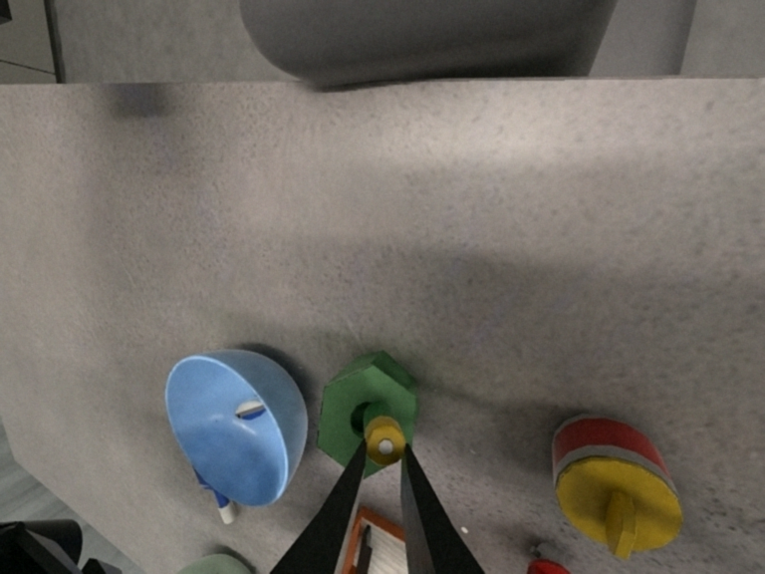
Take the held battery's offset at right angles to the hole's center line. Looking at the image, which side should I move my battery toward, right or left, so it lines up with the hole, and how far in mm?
Left, 5.5 mm
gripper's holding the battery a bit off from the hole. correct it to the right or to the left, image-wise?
to the left
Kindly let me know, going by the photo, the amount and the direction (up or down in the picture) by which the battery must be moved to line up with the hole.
Down, 2.7 mm
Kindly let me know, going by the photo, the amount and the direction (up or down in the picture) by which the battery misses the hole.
Up, 2.7 mm
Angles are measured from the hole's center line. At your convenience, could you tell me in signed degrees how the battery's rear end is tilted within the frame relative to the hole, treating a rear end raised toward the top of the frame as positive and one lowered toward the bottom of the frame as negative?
-6°
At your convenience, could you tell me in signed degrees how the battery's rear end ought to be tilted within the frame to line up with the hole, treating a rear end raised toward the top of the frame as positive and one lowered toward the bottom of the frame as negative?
+6°
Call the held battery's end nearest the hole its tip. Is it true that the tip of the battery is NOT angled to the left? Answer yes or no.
yes
